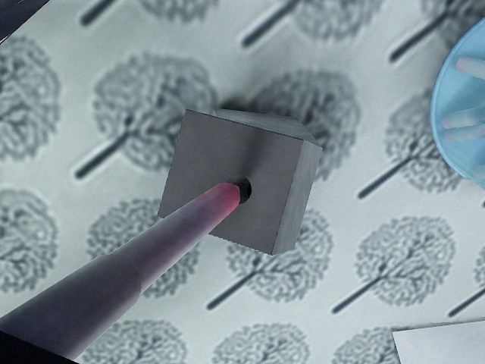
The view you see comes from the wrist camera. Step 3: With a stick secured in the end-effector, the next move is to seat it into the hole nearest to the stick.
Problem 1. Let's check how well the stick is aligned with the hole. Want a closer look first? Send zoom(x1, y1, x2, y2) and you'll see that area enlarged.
zoom(170, 140, 270, 240)
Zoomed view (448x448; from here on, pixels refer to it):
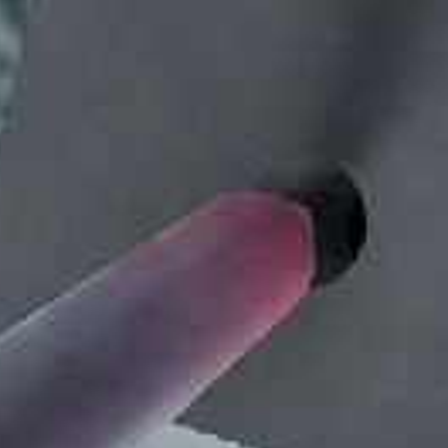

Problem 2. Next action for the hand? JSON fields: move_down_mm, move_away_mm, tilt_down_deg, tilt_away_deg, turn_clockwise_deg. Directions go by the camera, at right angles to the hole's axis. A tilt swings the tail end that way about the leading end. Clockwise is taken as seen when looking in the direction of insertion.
{"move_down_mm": 0.3, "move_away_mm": -0.2, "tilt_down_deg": -10, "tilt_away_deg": 9, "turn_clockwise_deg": 0}

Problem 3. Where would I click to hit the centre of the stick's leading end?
(299, 218)

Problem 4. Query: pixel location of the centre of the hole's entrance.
(304, 223)

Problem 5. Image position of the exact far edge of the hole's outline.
(242, 218)

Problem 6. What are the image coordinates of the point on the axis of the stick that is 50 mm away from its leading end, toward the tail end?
(108, 365)

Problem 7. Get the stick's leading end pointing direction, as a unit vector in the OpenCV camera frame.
[0.19, -0.14, 0.97]

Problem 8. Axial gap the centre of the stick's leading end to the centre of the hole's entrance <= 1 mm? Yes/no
yes

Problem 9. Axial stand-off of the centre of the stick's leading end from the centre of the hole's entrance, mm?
0.6 mm

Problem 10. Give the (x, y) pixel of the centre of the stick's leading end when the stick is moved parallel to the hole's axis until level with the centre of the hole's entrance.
(301, 218)
